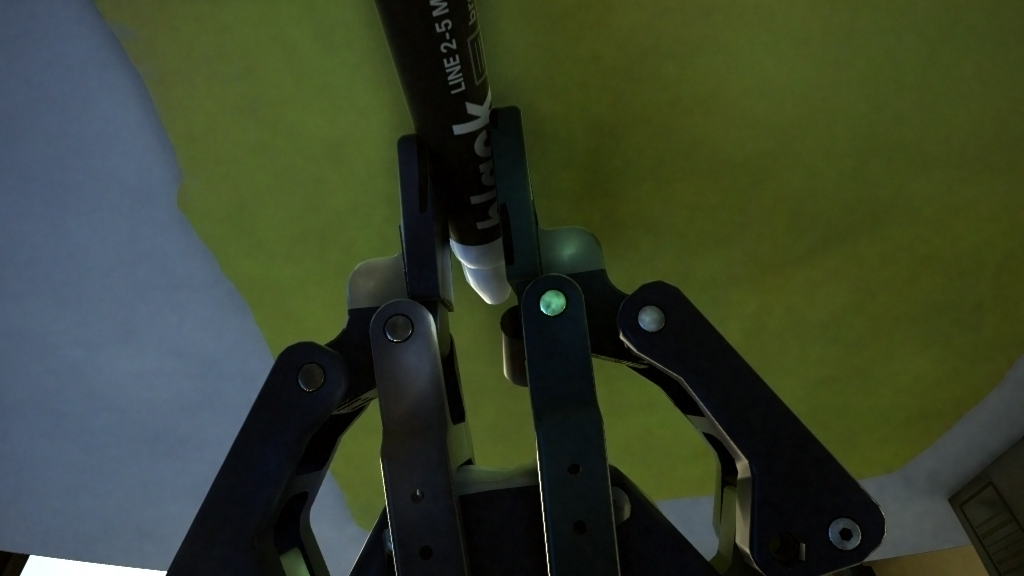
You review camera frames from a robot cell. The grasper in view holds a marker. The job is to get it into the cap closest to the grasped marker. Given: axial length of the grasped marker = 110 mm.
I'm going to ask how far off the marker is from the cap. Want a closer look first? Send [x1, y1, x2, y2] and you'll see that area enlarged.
[360, 150, 650, 440]
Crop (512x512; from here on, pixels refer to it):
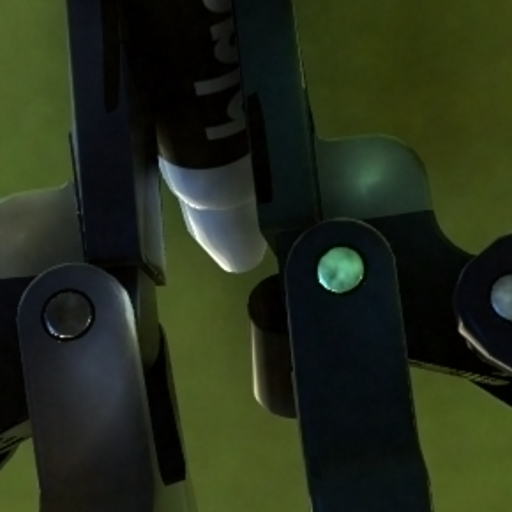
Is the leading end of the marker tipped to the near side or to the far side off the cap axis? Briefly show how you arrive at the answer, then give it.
If it were straight, the marker would be seen about 44° from end-on
It's seen about 41° from end-on
Its tail end leans 44 - 41 = 3° to the near side, so its leading end points to the far side
Answer: far side
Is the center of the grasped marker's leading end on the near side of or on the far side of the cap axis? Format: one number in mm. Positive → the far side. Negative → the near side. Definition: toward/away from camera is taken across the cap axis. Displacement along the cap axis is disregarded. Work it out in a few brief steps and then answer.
Leading end at (240, 254), cap at (288, 302)
Gap along the axis ≈ 17.8 mm
Pushed straight in, it lands at (252, 322)
Its miss has a component of 13.4 px to the near side
Scale that way ≈ 4.24 px/mm
Offset = 13.4 / 4.24 = 3.2 mm
Answer: -3.2
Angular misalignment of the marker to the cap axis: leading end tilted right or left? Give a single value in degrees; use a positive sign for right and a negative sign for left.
+2
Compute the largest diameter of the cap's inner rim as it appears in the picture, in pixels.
81 px
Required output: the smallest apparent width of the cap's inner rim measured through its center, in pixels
61 px
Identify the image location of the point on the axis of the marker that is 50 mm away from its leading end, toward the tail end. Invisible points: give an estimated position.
(180, 3)
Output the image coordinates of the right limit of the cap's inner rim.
(328, 296)
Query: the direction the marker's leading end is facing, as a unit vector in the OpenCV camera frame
[0.13, 0.65, 0.75]
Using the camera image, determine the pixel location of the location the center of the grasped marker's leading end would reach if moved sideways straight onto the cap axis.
(279, 234)
